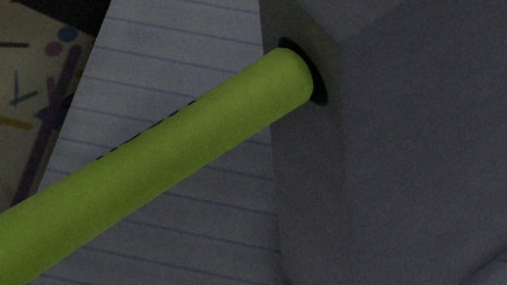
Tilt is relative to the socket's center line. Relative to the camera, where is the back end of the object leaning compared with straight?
Toward the camera

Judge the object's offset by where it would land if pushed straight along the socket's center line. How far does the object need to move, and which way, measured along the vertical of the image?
1 mm toward the bottom

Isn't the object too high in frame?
Yes

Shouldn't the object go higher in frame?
No

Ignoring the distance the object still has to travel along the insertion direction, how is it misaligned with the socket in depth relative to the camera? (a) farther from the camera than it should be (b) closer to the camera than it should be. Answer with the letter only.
b

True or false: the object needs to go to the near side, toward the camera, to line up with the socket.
False

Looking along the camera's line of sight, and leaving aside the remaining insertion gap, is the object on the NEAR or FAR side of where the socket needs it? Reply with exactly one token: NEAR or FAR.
NEAR
